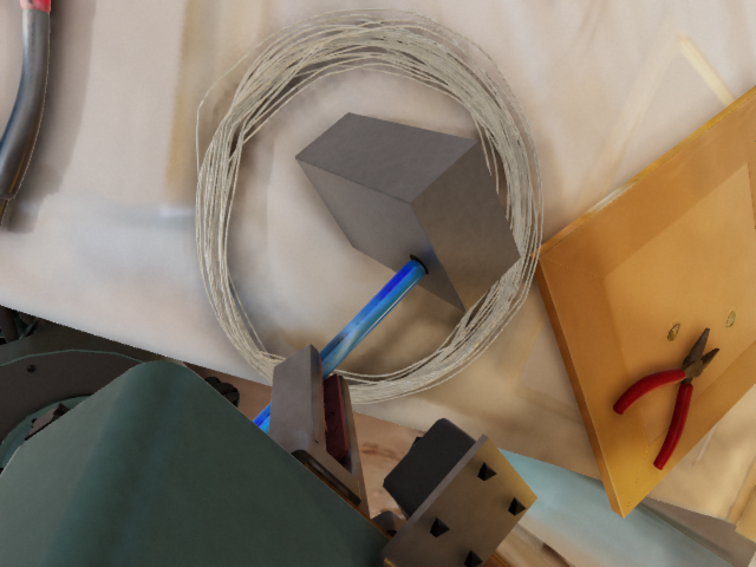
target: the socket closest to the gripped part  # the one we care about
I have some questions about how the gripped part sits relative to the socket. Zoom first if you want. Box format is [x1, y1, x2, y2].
[340, 200, 460, 320]
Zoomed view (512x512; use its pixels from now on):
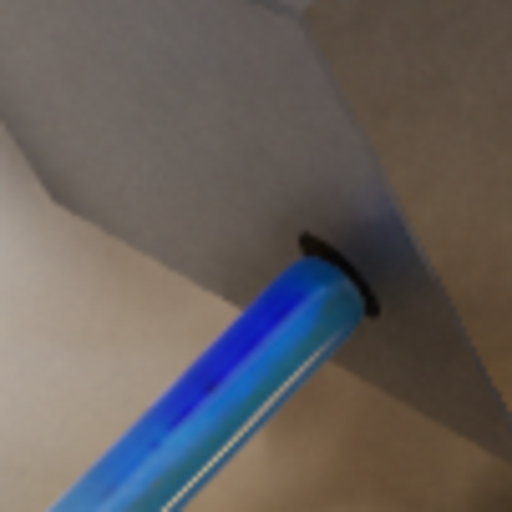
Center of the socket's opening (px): [339, 276]
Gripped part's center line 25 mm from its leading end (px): [162, 459]
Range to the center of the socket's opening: 22.2 cm
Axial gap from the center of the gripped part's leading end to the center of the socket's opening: 1.4 mm
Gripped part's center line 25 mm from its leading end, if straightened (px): [156, 453]
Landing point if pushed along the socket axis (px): [351, 270]
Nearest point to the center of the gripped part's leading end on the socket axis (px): [329, 285]
